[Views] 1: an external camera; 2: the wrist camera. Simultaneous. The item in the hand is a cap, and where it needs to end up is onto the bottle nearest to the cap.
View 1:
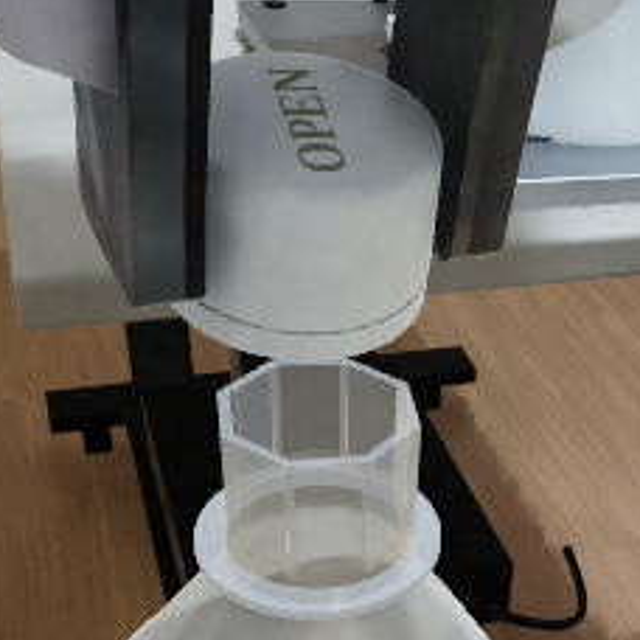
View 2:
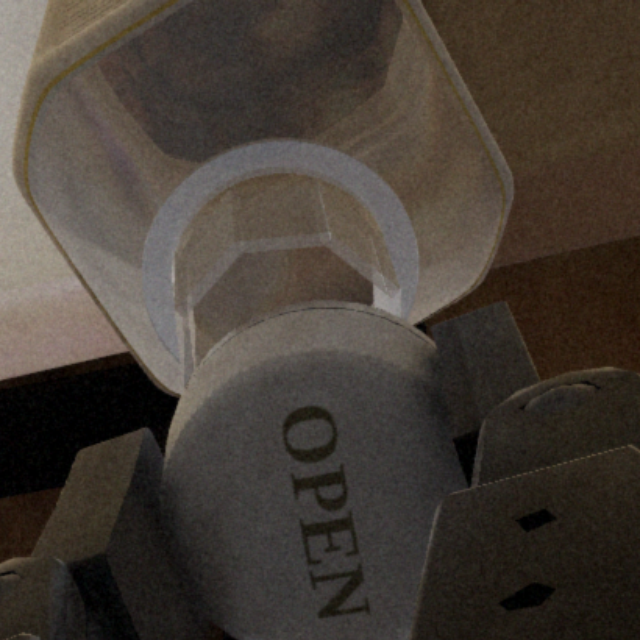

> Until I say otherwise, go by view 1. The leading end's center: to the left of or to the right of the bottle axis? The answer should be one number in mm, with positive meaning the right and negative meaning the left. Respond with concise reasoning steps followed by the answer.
Leading end at [295, 275], bottle at [318, 408]
Gap along the axis ≈ 15.5 mm
Pushed straight on, it lands at [297, 386]
Its miss has a component of 20.8 px to the left
Scale that way ≈ 8.07 px/mm
Offset = 20.8 / 8.07 = 2.6 mm
Final answer: -2.6
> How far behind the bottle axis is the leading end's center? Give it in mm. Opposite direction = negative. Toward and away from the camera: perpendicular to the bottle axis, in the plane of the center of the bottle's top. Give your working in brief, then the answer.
View 1: leading end at [295, 275], bottle at [318, 408]
View 2: leading end at [324, 452], bottle at [289, 343]
Let g be the gap along the axis, d the offset away from view 1's camera, and s the offset to the right in view 1
s ≈ -2.6 mm
In view 1 it looks 15.8 mm out along the axis: 0.84 g + 0.54 d + 0.01 s = 15.8
In view 2 it looks 11.3 mm out along the axis: 0.41 g + 0.9 d - 0.14 s = 11.3
Solving: g = 15.6 mm, d = 5.0 mm
Final answer: +5.0
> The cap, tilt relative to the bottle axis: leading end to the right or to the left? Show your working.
Leading end at [295, 275]
20 mm back along its center line: [306, 125]
If it were straight, that would be at [291, 107]
The difference has a component of 14.9 px to the right
At about 9.46 px/mm, that's 14.9 / 9.46 = 1.6 mm
Its rear end leans asin(1.6 / 20) = 5° that way, so its leading end points to the left
Final answer: Left
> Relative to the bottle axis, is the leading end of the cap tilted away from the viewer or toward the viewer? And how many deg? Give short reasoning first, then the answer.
If it were straight, the cap would be seen about 63° from end-on
It's seen about 52° from end-on
Its rear end leans 63 - 52 = 11° toward the viewer, so its leading end points away from the viewer
Final answer: 11° away
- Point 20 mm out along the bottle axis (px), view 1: [317, 260]
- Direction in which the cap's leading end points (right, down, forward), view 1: [-0.20, 0.65, 0.73]
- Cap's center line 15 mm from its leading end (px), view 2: [324, 497]
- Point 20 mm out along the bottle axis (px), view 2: [302, 426]
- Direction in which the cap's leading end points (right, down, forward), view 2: [0.05, -0.30, 0.95]
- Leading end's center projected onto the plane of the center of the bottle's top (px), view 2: [312, 386]
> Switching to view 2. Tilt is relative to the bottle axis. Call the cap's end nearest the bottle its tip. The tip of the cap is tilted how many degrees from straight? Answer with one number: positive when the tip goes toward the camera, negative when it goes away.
-12°
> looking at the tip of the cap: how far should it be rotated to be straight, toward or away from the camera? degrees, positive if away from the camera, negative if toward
-12°
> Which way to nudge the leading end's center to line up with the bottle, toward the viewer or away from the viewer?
Toward
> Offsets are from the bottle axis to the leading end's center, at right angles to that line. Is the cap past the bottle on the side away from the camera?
Yes
